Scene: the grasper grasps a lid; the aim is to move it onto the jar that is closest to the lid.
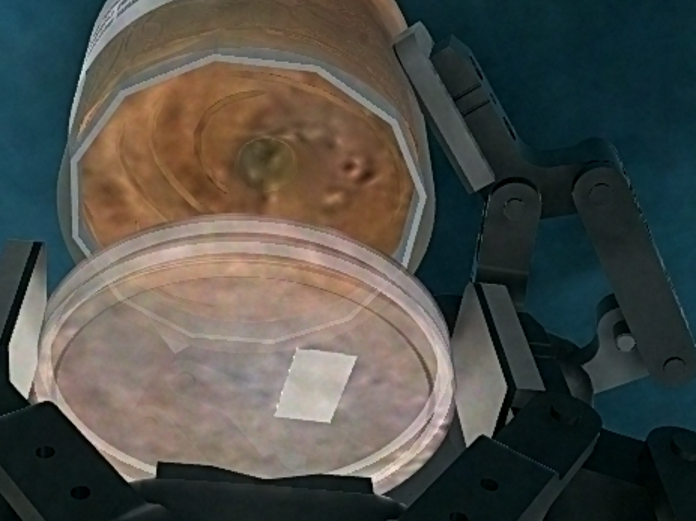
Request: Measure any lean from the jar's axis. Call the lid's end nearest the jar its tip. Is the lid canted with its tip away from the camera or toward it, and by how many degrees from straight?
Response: Tip toward the camera, 4°
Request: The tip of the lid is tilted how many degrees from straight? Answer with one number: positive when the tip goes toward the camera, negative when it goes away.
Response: +4°
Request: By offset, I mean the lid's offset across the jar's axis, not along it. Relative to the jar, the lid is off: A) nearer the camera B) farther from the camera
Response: B
